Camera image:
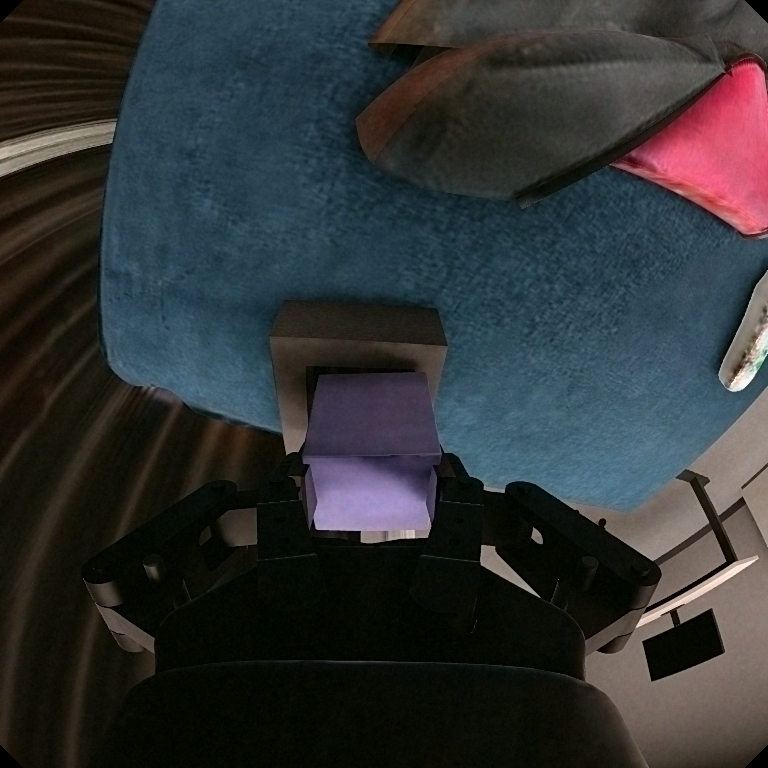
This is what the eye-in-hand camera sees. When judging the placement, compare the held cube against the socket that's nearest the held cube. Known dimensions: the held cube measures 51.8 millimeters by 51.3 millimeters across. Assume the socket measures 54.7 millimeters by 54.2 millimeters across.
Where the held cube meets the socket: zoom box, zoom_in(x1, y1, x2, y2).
zoom_in(270, 310, 520, 560)
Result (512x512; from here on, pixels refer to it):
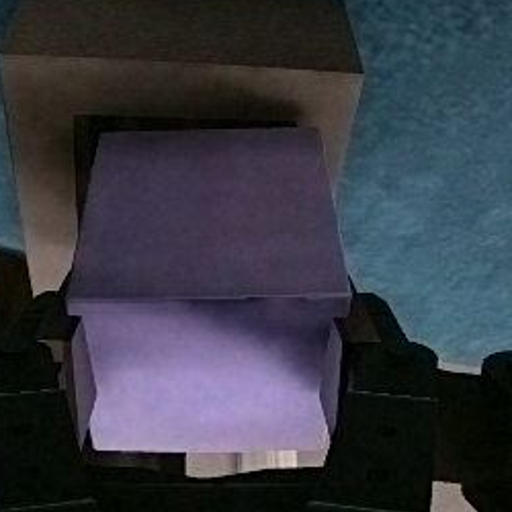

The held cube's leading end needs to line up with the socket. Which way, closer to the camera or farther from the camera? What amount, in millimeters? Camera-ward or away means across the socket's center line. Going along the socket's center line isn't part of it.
3.7 mm farther

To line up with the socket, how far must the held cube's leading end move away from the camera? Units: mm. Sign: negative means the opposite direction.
3.7

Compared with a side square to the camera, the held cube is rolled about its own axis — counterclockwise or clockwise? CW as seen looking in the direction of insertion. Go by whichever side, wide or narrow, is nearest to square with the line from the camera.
Counterclockwise

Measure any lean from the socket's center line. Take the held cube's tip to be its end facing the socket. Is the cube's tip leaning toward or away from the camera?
It's leaning away from the camera.

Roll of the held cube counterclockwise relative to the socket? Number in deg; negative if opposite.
4

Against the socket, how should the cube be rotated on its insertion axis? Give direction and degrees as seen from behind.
Clockwise 4°

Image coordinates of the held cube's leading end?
(208, 213)

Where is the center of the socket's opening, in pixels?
(178, 199)

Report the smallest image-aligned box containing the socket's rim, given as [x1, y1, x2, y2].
[67, 110, 297, 272]

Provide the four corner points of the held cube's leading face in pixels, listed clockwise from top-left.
(94, 126), (320, 126), (305, 285), (115, 285)

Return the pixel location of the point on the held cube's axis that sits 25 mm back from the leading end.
(207, 287)

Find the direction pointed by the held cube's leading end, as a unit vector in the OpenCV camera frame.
[-0.01, -0.59, 0.81]

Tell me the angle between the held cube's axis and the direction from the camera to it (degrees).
41

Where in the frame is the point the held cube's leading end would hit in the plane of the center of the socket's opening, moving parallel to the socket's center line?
(208, 190)

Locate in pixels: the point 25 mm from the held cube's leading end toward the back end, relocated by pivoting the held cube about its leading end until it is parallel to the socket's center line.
(207, 293)

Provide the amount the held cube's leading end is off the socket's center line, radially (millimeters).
8.6
